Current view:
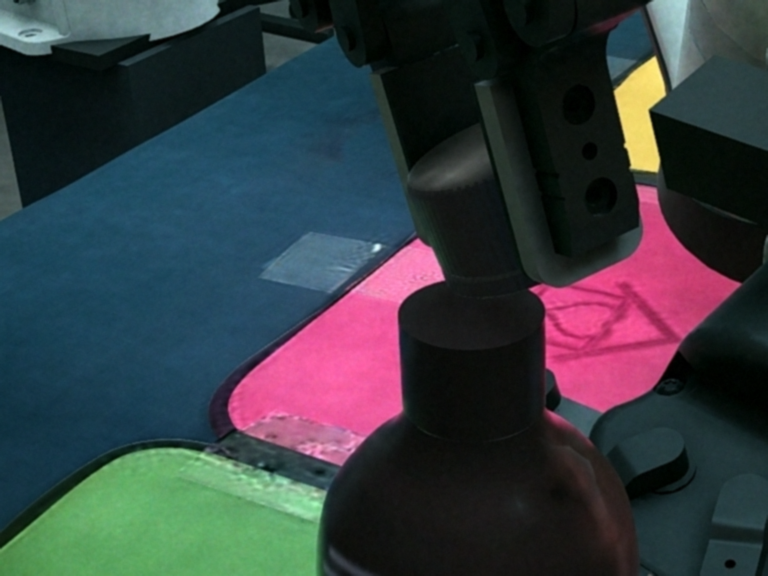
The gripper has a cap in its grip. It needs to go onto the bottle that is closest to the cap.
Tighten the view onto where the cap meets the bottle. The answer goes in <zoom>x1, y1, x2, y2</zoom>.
<zoom>358, 40, 768, 450</zoom>
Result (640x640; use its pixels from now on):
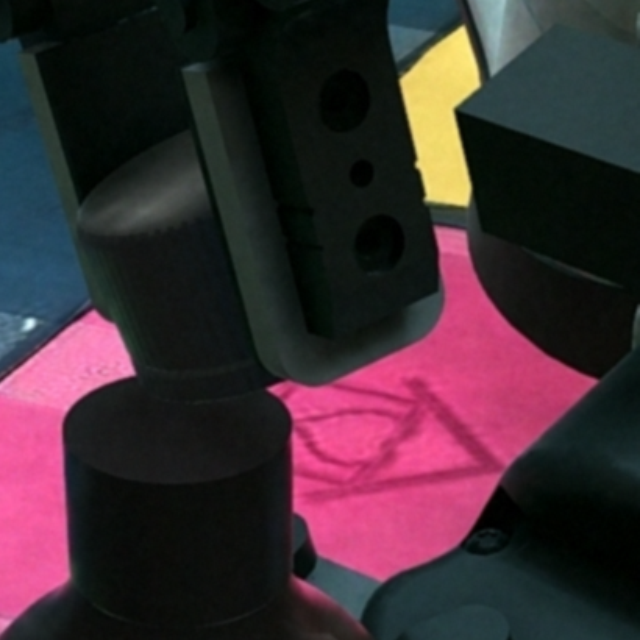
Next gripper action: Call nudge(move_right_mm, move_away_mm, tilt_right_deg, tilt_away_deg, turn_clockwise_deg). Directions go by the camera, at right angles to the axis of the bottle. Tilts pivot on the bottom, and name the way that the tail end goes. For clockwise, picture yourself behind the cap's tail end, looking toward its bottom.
nudge(-11.3, -2.6, 20, -4, 0)
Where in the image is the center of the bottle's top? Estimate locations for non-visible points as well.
(177, 423)
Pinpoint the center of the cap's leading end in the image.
(269, 334)
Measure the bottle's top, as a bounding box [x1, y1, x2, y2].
[62, 369, 293, 483]
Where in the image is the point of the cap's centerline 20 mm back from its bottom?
(206, 186)
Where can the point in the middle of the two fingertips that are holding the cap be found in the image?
(252, 277)
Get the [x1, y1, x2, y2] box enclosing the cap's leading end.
[143, 264, 401, 409]
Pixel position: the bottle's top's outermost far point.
(177, 368)
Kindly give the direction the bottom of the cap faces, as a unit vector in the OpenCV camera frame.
[0.40, 0.84, 0.36]
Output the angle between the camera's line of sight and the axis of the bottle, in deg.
60 degrees
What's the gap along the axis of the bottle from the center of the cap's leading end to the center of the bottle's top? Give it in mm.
10.5 mm
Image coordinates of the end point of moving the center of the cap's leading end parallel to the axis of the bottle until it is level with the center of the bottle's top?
(270, 410)
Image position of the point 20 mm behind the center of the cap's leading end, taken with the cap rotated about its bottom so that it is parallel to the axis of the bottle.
(267, 179)
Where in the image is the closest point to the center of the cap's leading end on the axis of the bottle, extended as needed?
(174, 346)
